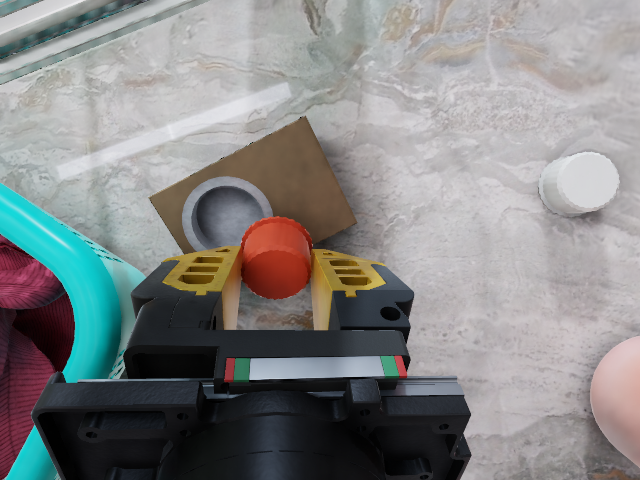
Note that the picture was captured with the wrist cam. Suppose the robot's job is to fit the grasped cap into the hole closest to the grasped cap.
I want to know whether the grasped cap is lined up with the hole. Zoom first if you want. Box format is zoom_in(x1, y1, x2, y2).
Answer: zoom_in(150, 50, 460, 360)
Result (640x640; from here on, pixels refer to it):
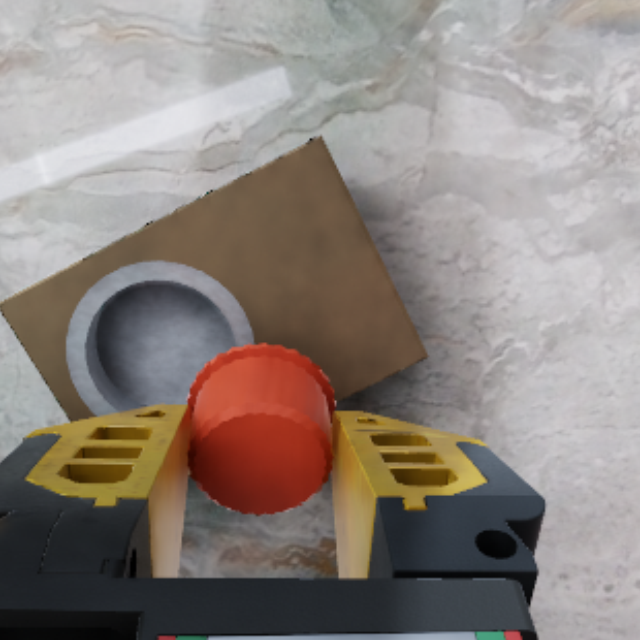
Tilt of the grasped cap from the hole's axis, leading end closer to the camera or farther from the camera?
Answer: Closer
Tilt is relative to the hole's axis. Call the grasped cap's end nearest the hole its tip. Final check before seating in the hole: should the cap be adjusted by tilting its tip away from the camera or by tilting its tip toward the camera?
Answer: It should be adjusted by tilting its tip 18° away from the camera.
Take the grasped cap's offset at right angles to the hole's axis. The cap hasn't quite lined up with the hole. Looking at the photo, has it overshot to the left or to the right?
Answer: It has overshot to the right.
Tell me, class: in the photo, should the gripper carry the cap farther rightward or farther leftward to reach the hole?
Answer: It should carry it farther leftward.
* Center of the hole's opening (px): [161, 354]
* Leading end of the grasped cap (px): [262, 406]
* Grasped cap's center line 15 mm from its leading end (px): [261, 447]
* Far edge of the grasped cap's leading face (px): [242, 461]
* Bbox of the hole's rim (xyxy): [85, 279, 236, 425]
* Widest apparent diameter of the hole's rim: 153 px
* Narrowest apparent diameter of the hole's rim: 143 px
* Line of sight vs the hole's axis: 16°
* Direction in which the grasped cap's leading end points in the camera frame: [-0.07, -0.57, 0.82]
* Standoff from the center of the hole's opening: 17 mm
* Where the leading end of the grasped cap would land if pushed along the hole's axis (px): [263, 385]
